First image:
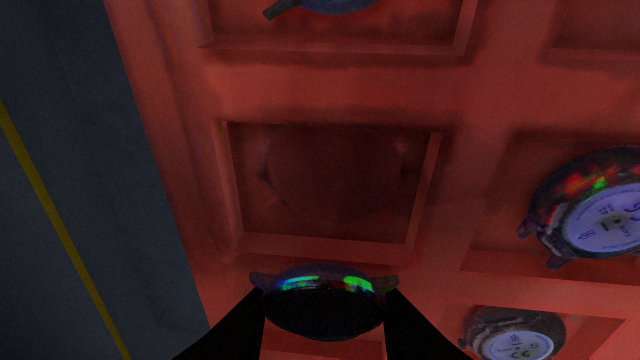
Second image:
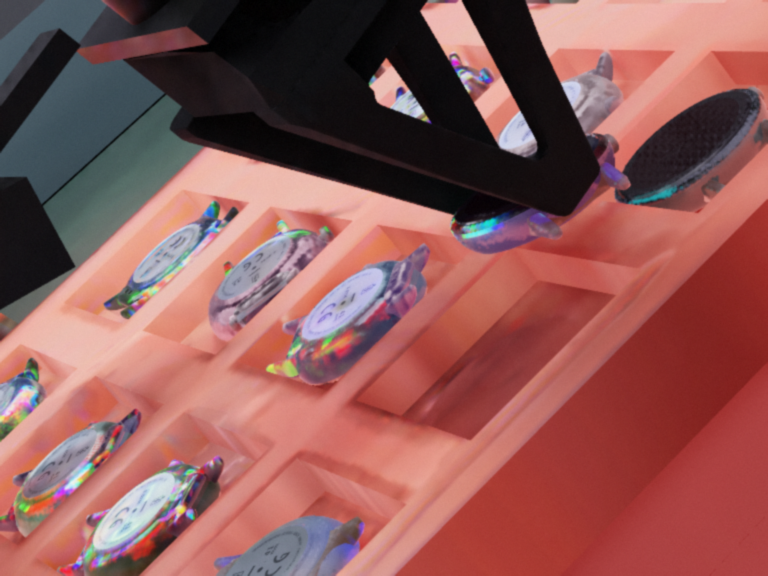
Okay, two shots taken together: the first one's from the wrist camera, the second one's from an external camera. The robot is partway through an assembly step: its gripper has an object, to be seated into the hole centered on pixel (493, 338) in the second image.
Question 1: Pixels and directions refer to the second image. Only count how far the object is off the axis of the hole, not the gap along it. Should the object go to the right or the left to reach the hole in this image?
The left

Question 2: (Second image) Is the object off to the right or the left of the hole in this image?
The right

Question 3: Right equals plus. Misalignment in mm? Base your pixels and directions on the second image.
28.0 mm

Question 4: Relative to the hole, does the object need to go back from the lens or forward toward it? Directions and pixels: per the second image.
Forward toward the lens, 11.3 mm.

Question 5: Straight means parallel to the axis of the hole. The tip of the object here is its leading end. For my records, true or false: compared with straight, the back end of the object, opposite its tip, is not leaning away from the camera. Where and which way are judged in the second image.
False

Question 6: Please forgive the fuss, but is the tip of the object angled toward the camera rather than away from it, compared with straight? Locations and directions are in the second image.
Yes

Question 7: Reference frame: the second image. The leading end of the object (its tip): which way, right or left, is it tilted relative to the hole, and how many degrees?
Left, 8°
